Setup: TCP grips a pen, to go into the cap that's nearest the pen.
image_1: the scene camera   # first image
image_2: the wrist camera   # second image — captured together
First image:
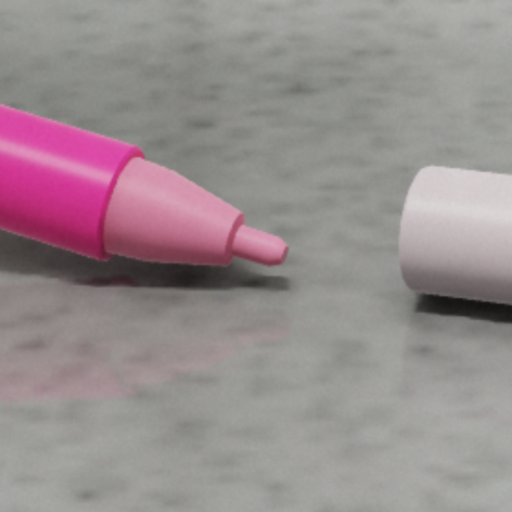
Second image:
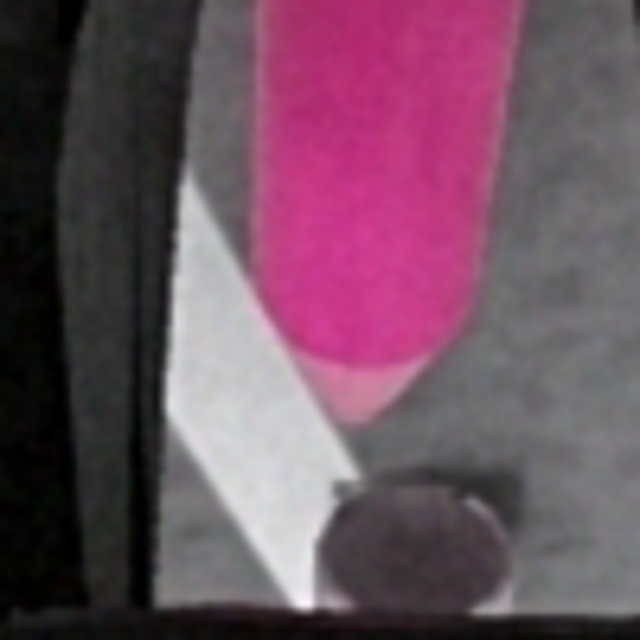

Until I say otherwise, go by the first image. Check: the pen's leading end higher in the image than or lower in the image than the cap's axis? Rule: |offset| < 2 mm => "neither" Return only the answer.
Lower
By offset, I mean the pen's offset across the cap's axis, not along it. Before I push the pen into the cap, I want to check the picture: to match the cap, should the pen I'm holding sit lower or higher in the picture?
higher
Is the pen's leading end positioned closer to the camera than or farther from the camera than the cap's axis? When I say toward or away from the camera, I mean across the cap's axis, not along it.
Closer
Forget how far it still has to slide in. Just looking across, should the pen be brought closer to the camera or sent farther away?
farther away
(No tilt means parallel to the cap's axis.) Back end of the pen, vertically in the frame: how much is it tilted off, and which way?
10°, up
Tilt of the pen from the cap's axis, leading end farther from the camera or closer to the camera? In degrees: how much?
Farther, 7°
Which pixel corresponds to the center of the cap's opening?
(420, 228)
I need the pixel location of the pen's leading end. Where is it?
(284, 255)
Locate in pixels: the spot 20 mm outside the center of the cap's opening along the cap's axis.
(275, 210)
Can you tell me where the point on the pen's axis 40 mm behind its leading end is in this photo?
(1, 167)
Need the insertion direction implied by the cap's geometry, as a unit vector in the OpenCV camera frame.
[0.91, 0.13, -0.39]
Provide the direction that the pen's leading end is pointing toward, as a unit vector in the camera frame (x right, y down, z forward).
[0.91, 0.30, -0.27]
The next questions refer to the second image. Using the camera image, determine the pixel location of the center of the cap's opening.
(414, 556)
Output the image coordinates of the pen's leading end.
(352, 409)
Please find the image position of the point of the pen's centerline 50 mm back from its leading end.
(381, 75)
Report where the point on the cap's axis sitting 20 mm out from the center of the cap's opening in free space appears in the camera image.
(426, 416)
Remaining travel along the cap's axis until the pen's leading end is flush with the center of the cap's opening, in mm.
16.9 mm
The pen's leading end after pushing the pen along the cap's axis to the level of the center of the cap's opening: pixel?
(346, 526)
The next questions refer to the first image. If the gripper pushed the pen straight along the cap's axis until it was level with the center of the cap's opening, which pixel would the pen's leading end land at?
(408, 270)
